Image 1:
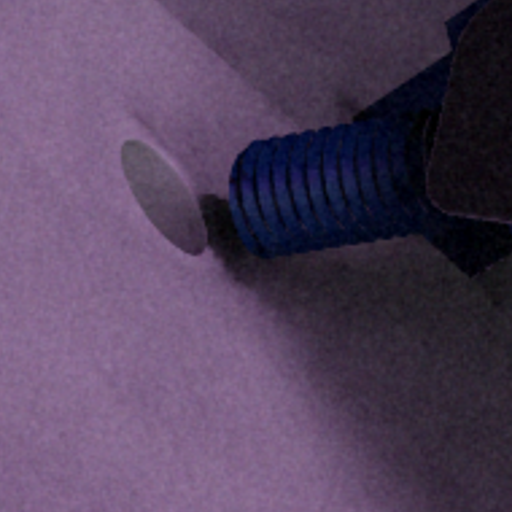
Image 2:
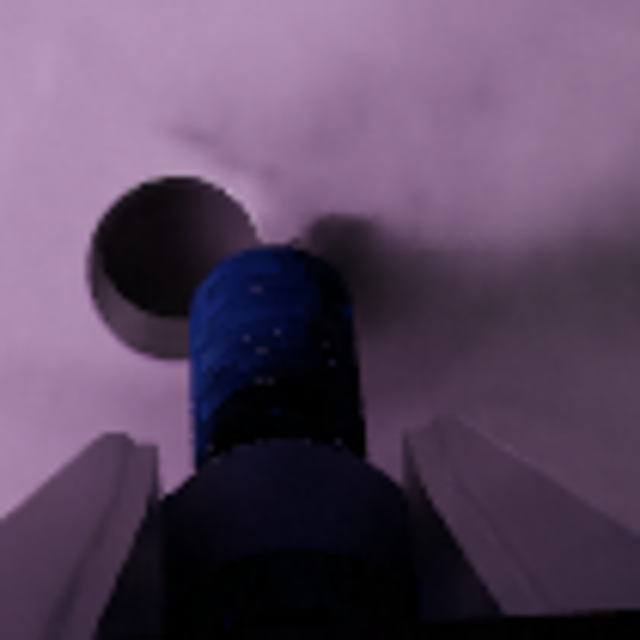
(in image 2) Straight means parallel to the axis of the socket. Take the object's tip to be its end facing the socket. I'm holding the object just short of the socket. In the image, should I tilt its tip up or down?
Down
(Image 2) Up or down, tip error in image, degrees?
Up 23°
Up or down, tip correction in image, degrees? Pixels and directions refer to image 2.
Down 23°
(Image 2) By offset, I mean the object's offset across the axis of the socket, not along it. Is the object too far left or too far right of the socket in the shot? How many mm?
Right, 4 mm
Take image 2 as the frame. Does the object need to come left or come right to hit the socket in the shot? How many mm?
Left, 4 mm
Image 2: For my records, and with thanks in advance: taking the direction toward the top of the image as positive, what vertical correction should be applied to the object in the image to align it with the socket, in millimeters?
+2 mm
